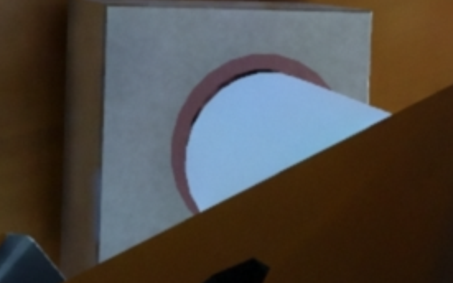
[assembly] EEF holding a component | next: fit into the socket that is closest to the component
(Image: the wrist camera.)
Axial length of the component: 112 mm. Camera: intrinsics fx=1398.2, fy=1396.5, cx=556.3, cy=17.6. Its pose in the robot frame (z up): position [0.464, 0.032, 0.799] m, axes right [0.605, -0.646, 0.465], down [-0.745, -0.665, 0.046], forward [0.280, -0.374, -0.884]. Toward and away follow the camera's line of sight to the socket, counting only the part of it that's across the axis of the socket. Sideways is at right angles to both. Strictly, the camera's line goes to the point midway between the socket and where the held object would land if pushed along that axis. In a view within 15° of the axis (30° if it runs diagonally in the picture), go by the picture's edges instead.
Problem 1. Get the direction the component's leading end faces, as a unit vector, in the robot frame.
[0.02, 0.03, -1.00]

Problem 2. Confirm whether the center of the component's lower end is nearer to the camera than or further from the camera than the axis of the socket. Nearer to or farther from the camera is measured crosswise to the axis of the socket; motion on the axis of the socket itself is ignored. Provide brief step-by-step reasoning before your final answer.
Leading end at (263, 155), socket at (261, 147)
Gap along the axis ≈ 27.9 mm
Pushed straight in, it lands at (215, 133)
Its miss has a component of 47.6 px nearer to the camera
Scale that way ≈ 5.92 px/mm
Offset = 47.6 / 5.92 = 8.0 mm
Answer: nearer

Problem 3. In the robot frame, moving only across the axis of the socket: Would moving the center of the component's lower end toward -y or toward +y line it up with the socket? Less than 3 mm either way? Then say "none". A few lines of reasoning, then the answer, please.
Move toward the bottom of the picture ≈ -1.0 mm, along [-0.97, -0.26, 0.00]
Move further from the camera ≈ 8.0 mm, along [0.26, -0.97, 0.00]
y: -1.0 × -0.26 + 8.0 × -0.97 = -7.5 mm
Answer: -y

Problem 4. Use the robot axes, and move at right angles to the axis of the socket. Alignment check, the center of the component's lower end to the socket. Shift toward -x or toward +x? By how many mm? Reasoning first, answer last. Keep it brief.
Move toward the bottom of the picture ≈ -1.0 mm, along [-0.97, -0.26, 0.00]
Move further from the camera ≈ 8.0 mm, along [0.26, -0.97, 0.00]
x: -1.0 × -0.97 + 8.0 × 0.26 = 3.0 mm
Answer: 3.0 mm +x
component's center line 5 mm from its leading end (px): (273, 161)
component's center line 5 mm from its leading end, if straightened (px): (273, 160)
